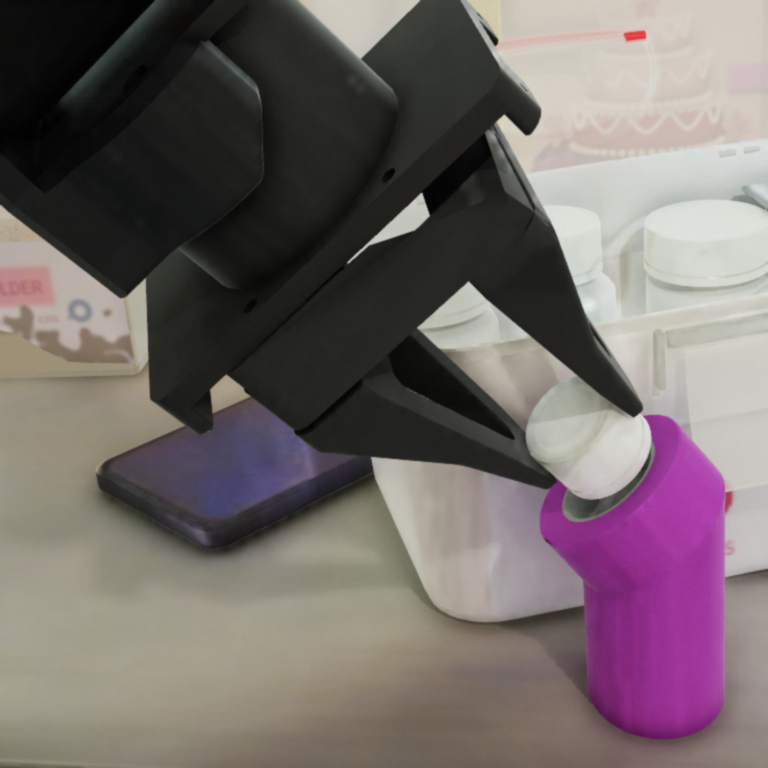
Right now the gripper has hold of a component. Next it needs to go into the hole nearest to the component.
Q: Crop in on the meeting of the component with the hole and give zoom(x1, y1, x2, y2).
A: zoom(510, 320, 720, 530)
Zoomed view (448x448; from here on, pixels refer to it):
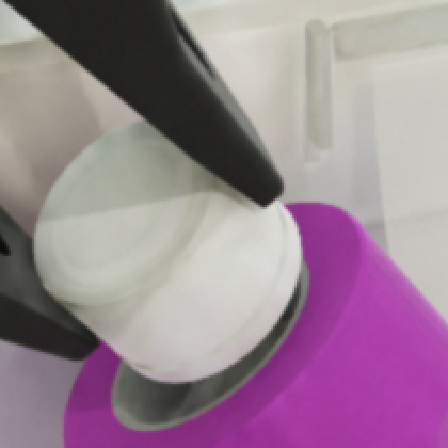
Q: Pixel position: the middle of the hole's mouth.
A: (208, 337)
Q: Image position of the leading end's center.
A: (206, 285)
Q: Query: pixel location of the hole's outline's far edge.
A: (174, 300)
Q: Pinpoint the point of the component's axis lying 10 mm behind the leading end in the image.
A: (159, 243)
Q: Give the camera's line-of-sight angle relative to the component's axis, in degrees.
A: 47
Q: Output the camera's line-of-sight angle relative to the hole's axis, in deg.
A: 63
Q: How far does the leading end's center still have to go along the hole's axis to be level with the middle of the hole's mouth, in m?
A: 0.007 m
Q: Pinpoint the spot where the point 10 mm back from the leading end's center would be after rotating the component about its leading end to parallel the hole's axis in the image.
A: (154, 228)
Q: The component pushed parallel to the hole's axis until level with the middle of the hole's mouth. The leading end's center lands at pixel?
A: (239, 321)
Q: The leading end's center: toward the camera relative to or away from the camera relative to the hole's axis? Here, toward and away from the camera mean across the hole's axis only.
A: toward
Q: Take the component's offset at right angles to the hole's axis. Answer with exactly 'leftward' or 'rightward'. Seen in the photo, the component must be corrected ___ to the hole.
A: leftward
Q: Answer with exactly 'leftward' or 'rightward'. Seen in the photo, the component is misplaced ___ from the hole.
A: rightward
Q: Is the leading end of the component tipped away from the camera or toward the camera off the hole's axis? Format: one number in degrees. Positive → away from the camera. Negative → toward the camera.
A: 17
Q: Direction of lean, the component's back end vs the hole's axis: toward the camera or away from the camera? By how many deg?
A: 17 degrees toward
